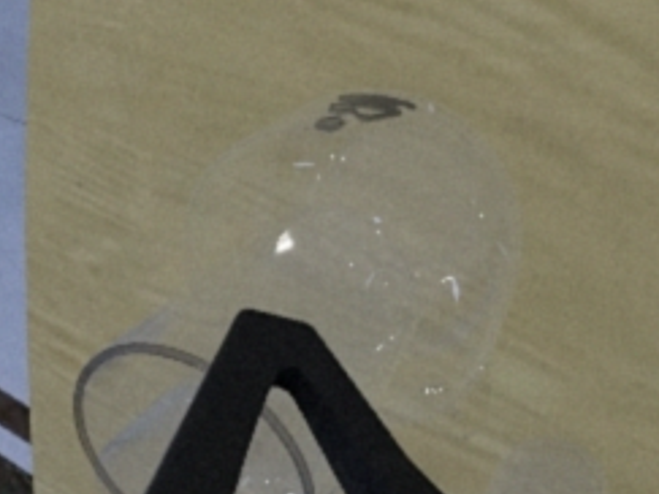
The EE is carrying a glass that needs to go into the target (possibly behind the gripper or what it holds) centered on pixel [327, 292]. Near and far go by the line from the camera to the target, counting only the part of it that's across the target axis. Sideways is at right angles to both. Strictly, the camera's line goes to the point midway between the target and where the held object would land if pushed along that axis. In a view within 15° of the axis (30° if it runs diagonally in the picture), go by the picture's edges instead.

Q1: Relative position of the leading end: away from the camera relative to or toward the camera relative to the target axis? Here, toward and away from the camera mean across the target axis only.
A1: Toward
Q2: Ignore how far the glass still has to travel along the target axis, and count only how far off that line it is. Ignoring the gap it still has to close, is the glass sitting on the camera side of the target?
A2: Yes
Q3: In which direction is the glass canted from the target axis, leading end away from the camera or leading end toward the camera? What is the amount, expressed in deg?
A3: Away, 1 degree
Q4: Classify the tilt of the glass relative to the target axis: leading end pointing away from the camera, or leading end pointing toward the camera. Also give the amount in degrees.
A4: Away, 1 degree
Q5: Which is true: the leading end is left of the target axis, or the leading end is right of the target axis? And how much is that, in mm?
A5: 0 mm
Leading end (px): (338, 282)
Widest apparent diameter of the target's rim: 331 px
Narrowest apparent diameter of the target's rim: 263 px
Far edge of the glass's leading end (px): (295, 333)
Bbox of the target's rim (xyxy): [187, 132, 490, 426]
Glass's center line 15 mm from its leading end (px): (316, 309)
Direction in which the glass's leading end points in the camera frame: [0.50, -0.50, 0.71]
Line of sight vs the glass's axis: 36 degrees
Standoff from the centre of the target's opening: 3 mm
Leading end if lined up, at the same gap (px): (324, 296)
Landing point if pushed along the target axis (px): (342, 278)
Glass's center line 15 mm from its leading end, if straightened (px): (315, 309)
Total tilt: 1 degree
